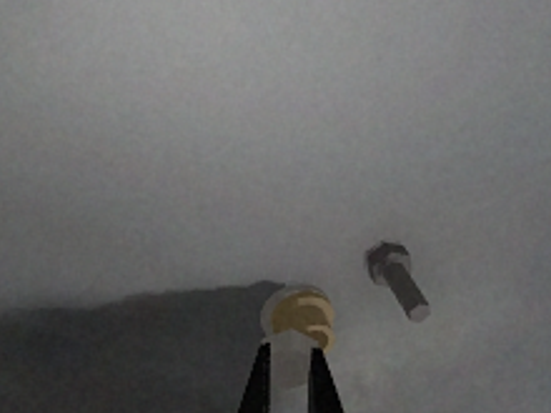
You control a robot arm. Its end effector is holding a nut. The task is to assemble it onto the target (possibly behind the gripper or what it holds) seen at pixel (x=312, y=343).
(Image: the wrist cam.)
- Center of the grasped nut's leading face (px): [289, 350]
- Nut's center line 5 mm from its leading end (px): [289, 369]
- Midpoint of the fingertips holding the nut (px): [289, 341]
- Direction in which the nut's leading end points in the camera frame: [-0.03, -0.62, 0.79]
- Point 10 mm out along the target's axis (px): [326, 375]
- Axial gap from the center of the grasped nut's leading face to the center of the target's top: 2.9 mm
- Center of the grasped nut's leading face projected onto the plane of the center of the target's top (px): [285, 341]
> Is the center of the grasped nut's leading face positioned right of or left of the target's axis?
Left
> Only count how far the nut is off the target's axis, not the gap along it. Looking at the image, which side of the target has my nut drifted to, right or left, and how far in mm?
Left, 5.1 mm
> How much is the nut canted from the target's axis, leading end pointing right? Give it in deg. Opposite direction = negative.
15
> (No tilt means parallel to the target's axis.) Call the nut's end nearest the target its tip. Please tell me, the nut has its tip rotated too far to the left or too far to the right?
Too far to the right.
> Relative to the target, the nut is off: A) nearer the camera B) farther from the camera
A
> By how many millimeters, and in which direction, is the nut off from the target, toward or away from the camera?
3.3 mm toward the camera
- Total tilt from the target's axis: 15°
